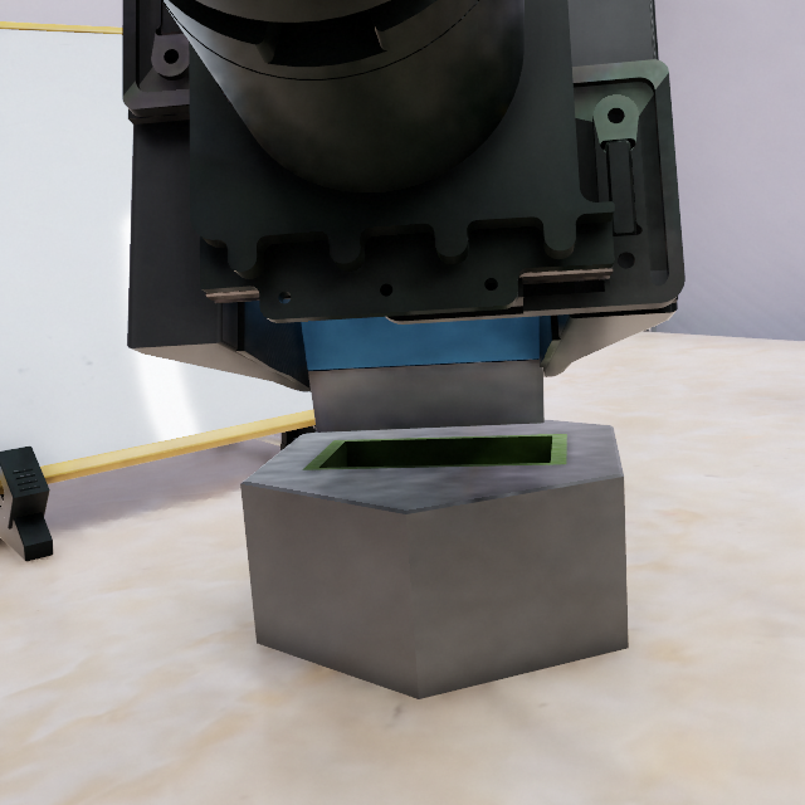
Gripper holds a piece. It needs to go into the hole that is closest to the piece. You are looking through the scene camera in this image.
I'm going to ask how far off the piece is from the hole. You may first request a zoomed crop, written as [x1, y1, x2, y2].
[200, 180, 660, 640]
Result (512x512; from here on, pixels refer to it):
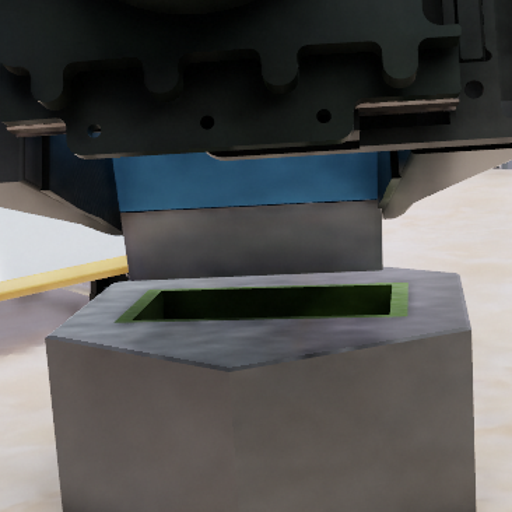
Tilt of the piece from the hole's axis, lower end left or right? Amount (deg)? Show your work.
Lower end at (257, 248)
20 mm back along its center line: (252, 178)
If it were straight, that would be at (253, 173)
The difference has a component of 1.3 px left
At about 3.88 px/mm, that's 1.3 / 3.88 = 0.3 mm
Its back end leans asin(0.3 / 20) = 1° that way, so its lower end points right
=> 1° right
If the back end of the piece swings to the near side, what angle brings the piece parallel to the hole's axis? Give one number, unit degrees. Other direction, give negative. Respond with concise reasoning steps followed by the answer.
If it were straight, the piece would be seen about 79° from end-on
It's seen about 64° from end-on
Its back end leans 79 - 64 = 15° to the near side, so its lower end points to the far side
=> -15
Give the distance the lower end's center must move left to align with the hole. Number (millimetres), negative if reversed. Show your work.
Lower end at (257, 248), hole at (266, 301)
Gap along the axis ≈ 13.4 mm
Pushed straight in, it lands at (260, 298)
Its miss has a component of 5.5 px left
Scale that way ≈ 3.8 px/mm
Offset = 5.5 / 3.8 = 1.4 mm
=> -1.4
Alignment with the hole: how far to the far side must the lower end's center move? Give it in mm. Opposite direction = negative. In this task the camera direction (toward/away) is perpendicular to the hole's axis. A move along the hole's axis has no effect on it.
-4.6
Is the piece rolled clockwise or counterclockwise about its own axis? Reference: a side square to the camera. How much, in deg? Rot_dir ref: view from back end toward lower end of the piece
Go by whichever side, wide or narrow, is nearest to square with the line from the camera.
5° clockwise
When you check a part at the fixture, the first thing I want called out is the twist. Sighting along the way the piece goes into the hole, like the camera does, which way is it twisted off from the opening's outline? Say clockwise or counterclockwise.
counterclockwise
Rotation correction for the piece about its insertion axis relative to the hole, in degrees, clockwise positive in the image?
+4
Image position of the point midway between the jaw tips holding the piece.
(253, 167)
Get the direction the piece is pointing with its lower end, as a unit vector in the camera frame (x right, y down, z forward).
[0.09, 0.90, 0.43]
